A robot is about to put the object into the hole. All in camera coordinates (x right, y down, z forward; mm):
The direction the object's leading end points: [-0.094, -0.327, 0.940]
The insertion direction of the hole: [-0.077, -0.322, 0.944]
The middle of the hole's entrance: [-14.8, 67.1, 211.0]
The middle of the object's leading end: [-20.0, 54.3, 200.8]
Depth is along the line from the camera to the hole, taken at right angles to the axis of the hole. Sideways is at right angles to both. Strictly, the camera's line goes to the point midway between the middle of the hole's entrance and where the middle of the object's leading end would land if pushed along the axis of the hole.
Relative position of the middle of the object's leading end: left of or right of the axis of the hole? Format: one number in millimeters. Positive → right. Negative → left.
-6
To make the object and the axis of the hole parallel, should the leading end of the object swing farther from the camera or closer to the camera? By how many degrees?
farther, 0.3°
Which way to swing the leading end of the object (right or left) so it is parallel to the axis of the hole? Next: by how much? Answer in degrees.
right, 1.0°
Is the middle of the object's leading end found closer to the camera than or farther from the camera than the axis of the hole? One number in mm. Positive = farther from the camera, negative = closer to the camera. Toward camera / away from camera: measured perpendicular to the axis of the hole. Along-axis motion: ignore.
-15
